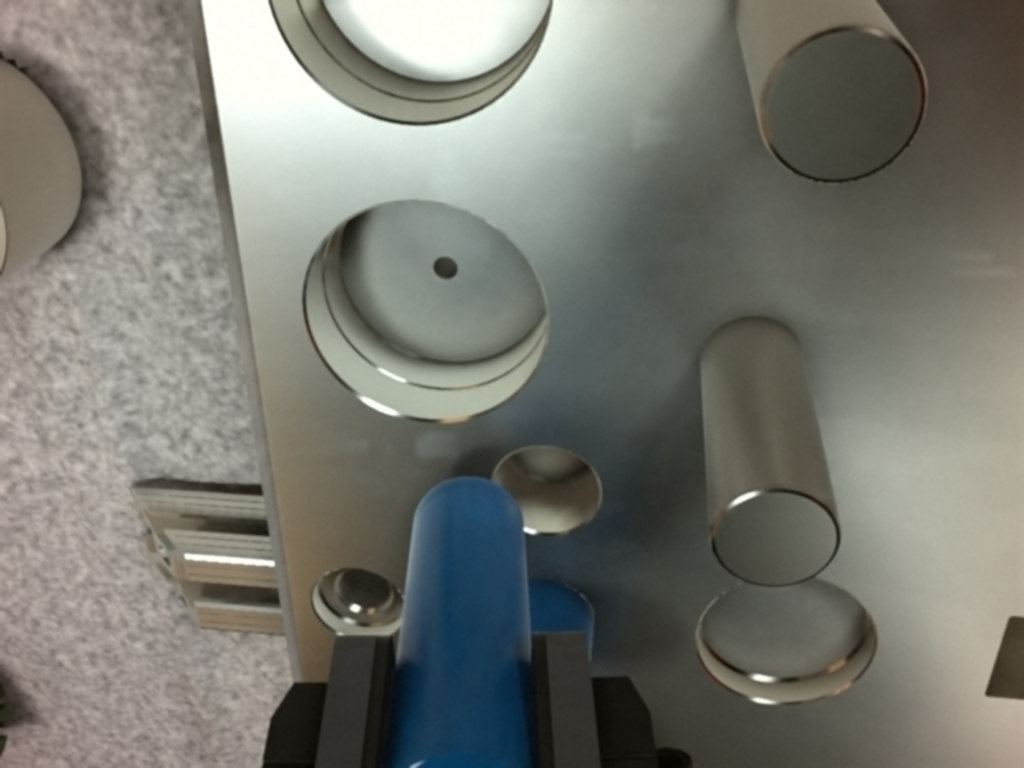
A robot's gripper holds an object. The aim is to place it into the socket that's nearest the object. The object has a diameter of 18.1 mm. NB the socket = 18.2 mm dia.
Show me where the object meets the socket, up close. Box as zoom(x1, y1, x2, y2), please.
zoom(210, 248, 730, 768)
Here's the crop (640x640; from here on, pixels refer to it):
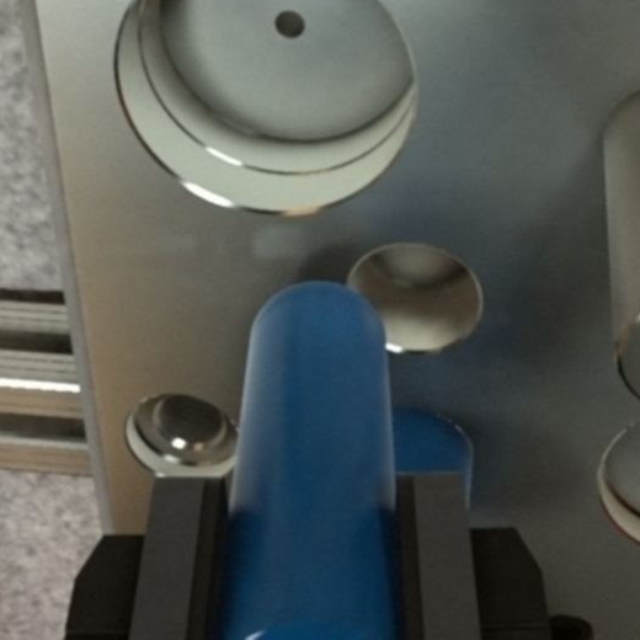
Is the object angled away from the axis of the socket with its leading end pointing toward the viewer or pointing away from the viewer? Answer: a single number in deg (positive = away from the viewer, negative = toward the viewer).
10
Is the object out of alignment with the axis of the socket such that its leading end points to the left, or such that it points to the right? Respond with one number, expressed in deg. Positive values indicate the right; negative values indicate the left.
-7
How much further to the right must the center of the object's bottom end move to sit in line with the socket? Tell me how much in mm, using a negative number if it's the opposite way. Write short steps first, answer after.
Leading end at (318,338), socket at (413,299)
Gap along the axis ≈ 10.5 mm
Pushed straight in, it lands at (330,291)
Its miss has a component of 82.1 px to the left
Scale that way ≈ 7.12 px/mm
Offset = 82.1 / 7.12 = 11.5 mm
Answer: 11.5
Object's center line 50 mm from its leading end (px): (310,596)
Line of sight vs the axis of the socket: 37°
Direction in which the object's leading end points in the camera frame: [-0.02, -0.39, 0.92]
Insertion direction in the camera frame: [0.13, -0.52, 0.85]
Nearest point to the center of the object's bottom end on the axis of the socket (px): (405,346)
